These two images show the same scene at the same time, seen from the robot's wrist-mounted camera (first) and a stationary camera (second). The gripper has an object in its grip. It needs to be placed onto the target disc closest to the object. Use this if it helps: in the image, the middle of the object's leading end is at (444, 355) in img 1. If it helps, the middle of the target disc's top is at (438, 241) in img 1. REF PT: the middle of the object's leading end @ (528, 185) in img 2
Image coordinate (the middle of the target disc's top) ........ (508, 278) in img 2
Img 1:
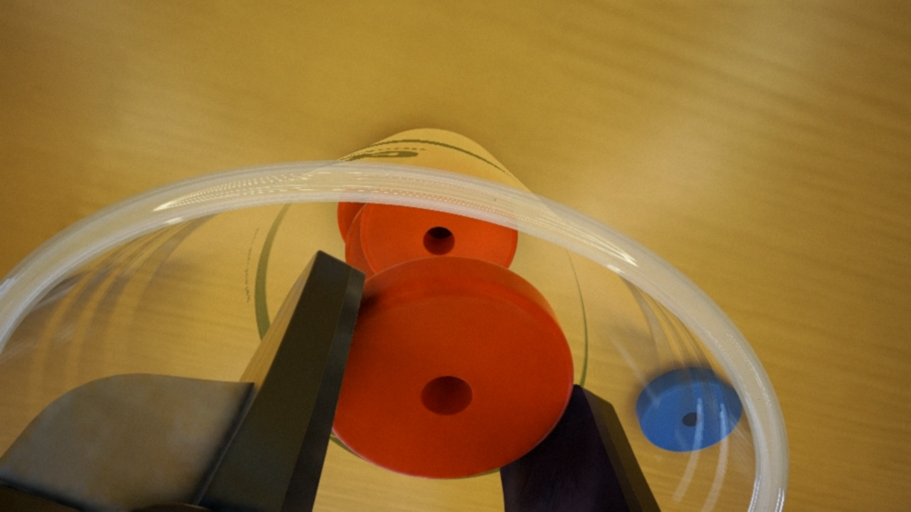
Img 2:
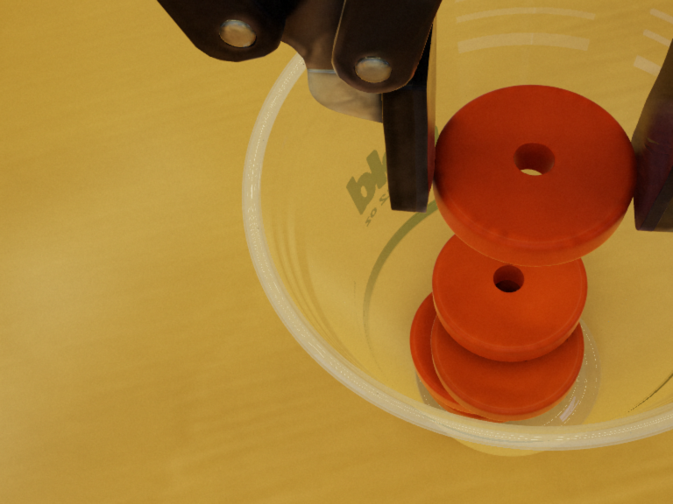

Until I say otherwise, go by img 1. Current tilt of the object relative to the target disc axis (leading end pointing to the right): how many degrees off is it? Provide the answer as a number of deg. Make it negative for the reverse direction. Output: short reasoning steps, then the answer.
Leading end at (444, 355)
10 mm back along its center line: (447, 400)
If it were straight, that would be at (442, 400)
The difference has a component of 4.6 px to the right
At about 6.97 px/mm, that's 4.6 / 6.97 = 0.7 mm
Its back end leans asin(0.7 / 10) = 4° that way, so its leading end points to the left
So: -4
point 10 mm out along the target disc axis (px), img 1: (437, 261)
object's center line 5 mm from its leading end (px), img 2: (531, 171)
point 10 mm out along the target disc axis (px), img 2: (510, 260)
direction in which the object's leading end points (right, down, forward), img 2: [0.10, 0.47, 0.87]
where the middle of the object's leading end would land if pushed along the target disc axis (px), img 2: (517, 273)
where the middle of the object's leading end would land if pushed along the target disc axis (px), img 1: (449, 241)
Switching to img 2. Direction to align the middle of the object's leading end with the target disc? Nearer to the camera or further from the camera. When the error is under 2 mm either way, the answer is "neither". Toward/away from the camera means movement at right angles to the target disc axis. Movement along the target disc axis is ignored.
neither
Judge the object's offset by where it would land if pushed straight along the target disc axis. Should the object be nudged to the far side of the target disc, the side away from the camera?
No
